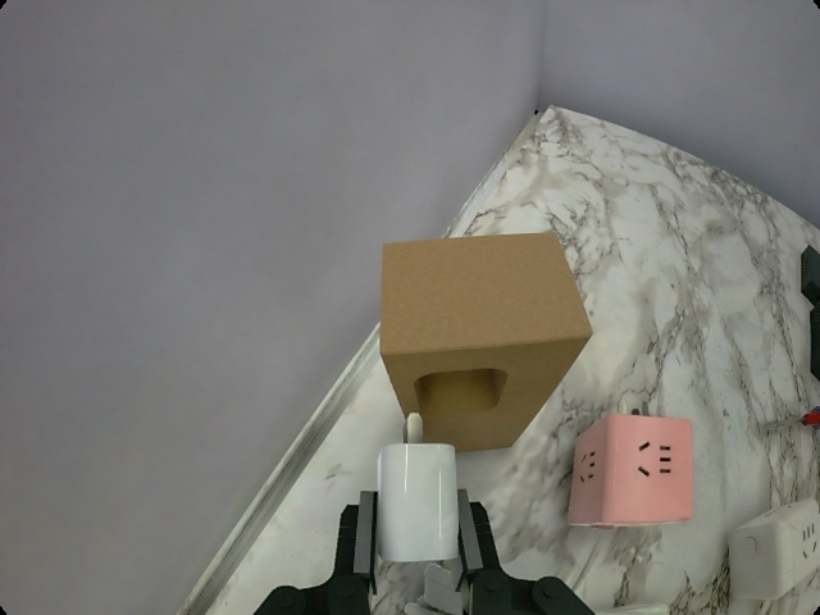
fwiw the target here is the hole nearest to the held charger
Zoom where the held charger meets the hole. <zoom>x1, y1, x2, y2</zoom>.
<zoom>330, 345, 600, 615</zoom>
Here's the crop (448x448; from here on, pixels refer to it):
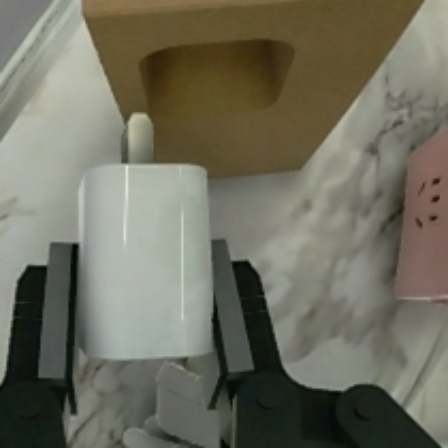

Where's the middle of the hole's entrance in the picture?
[215, 85]

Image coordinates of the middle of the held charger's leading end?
[136, 121]

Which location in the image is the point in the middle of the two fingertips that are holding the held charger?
[137, 284]

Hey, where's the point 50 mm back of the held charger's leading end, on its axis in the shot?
[140, 319]

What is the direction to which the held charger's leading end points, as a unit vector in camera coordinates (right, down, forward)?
[-0.02, -0.82, 0.58]

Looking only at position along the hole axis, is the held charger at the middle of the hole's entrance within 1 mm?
yes

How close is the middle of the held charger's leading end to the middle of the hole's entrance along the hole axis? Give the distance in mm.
0 mm

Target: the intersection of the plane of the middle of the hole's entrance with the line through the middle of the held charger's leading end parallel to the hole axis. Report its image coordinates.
[136, 120]

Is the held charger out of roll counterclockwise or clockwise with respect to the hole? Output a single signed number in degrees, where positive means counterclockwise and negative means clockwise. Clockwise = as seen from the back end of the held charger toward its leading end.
-13

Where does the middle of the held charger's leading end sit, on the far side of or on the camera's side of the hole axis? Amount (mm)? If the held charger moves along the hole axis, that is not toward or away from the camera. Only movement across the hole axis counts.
far side, 22 mm

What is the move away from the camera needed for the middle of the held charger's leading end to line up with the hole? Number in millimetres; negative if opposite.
-22

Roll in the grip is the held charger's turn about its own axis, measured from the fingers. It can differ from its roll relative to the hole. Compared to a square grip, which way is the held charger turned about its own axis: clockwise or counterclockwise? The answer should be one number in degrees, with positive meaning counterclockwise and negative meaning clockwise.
-5
